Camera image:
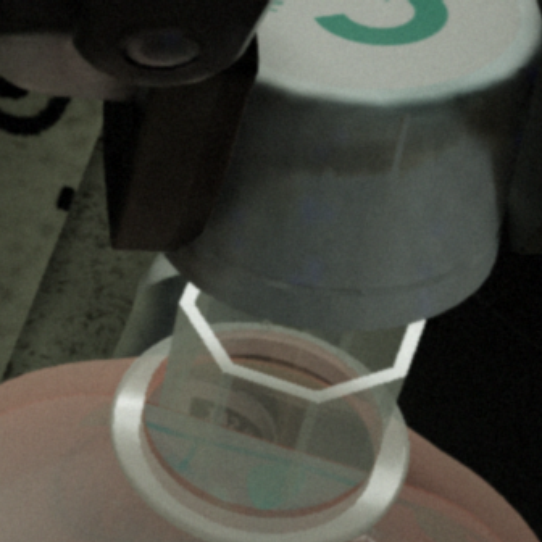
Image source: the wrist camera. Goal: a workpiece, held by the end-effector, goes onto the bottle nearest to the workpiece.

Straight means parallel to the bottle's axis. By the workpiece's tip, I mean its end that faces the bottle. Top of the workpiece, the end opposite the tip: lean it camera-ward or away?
Camera-ward
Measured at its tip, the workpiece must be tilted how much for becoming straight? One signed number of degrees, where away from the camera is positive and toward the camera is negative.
+8.0°
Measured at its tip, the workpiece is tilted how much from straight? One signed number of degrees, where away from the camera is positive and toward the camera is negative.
-8.0°
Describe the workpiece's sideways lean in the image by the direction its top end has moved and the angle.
Left, 4.7°
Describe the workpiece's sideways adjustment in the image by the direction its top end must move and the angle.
Right, 4.7°
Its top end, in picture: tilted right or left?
left
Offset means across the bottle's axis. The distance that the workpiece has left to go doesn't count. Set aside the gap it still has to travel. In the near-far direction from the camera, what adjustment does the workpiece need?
Move it farther from the camera.
